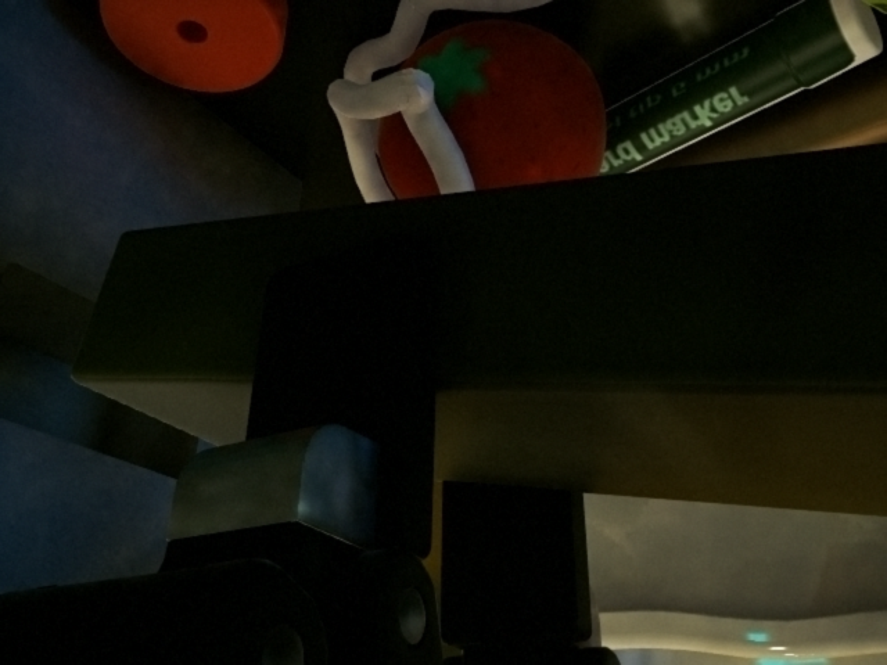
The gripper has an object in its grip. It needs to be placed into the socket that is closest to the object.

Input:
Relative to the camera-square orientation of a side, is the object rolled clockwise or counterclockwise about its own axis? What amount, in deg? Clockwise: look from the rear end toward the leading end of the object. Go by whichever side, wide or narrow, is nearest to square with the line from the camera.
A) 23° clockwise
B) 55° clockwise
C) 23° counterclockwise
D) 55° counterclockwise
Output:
A

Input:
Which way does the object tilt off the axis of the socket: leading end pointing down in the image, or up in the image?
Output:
Up

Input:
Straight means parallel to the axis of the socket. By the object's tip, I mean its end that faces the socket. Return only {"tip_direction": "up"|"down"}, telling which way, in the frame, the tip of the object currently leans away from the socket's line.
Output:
{"tip_direction": "up"}

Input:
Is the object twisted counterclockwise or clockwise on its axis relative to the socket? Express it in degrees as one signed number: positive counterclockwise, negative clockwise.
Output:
0

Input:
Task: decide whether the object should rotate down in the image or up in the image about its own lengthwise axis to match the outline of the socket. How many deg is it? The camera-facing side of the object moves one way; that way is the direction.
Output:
0°

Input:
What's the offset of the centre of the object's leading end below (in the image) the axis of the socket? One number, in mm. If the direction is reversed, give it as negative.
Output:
1.3

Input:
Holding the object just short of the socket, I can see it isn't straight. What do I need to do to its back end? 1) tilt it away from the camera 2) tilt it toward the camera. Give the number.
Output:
1

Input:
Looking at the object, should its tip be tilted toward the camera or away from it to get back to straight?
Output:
toward

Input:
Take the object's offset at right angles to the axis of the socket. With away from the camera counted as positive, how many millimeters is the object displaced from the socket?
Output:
-5.7 mm

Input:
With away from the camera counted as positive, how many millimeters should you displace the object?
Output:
5.7 mm

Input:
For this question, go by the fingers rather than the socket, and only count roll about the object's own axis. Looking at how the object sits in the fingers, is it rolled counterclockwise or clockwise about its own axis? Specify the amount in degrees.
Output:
Counterclockwise, 1°
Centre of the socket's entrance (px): x=105, y=379
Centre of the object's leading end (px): x=198, y=359
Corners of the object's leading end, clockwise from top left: x=118, y=227, x=299, y=345, x=265, y=469, x=62, y=378
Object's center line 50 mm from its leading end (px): x=446, y=358
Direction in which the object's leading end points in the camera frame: [-0.85, 0.02, 0.52]
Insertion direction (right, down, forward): [-0.83, 0.22, 0.51]
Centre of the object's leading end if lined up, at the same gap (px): x=219, y=345
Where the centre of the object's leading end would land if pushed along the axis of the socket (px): x=83, y=393
